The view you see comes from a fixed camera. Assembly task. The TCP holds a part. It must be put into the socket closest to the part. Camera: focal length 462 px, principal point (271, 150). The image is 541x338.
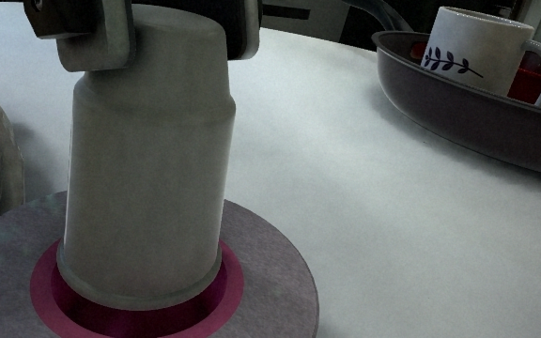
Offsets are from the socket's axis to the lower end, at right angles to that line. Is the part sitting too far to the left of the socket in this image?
Yes
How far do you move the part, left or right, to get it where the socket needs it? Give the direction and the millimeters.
0.7 mm right
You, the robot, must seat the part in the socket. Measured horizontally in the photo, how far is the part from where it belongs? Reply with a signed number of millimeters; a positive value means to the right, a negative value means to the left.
-0.7 mm
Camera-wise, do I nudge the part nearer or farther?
nearer
